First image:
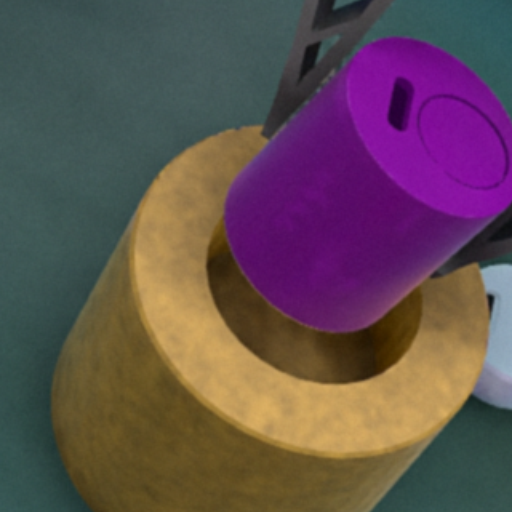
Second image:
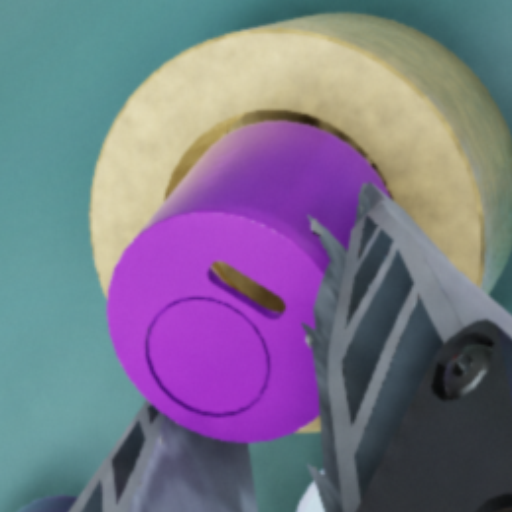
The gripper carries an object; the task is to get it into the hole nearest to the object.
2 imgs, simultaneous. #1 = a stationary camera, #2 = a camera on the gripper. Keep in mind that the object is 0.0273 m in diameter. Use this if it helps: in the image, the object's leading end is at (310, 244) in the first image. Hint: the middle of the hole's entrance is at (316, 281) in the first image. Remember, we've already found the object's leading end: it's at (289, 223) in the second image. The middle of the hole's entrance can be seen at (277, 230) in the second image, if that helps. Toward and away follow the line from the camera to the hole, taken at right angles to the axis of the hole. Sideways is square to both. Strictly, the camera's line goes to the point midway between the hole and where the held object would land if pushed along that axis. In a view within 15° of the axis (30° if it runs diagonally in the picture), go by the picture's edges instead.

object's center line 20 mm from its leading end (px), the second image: (247, 290)
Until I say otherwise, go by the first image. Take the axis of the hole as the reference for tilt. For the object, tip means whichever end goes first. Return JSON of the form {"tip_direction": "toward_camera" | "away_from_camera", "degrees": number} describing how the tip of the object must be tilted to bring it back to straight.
{"tip_direction": "away_from_camera", "degrees": 9}
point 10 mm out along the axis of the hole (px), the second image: (257, 244)
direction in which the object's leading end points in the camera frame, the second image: [0.37, -0.22, 0.90]
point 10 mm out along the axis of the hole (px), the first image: (342, 244)
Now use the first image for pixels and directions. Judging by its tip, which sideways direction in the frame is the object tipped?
Left
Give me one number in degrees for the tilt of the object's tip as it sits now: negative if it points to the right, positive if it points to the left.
+9°
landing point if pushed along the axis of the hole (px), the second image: (299, 216)
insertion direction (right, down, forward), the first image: [-0.40, 0.55, 0.74]
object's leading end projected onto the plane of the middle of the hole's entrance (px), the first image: (296, 264)
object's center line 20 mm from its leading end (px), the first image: (393, 166)
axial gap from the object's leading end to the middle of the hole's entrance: 5.5 mm
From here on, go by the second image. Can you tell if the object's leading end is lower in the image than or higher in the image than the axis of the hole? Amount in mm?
higher, 2.1 mm
